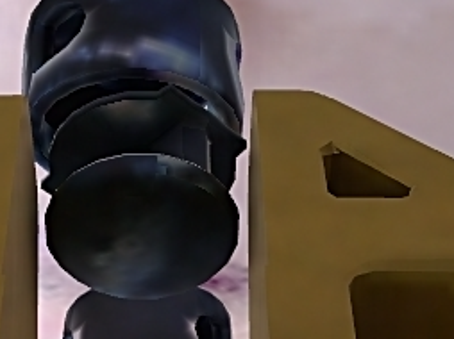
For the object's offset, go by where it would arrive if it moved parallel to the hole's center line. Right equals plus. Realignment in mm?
-0.7 mm
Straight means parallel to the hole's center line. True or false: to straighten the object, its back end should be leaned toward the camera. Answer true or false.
false
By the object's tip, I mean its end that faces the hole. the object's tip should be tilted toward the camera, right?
yes
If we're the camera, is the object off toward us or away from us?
toward us
